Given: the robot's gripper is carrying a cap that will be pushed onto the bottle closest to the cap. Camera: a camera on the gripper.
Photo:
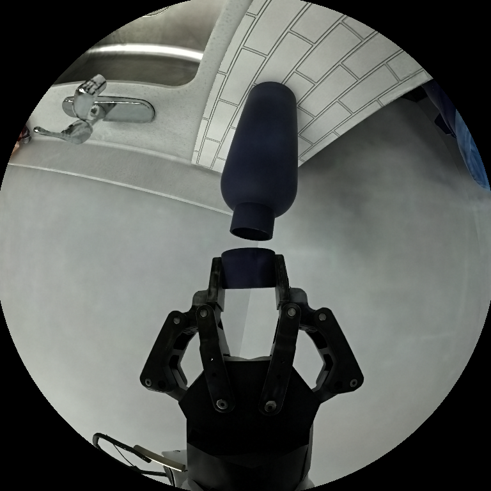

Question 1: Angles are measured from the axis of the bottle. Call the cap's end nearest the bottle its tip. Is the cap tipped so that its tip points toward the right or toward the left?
Its tip points toward the left.
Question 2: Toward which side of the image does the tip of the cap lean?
Left
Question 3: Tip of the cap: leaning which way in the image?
Left
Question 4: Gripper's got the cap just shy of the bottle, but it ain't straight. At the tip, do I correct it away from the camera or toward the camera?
Toward
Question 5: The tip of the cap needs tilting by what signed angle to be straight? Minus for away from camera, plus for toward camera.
+2°
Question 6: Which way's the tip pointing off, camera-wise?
Away from the camera.
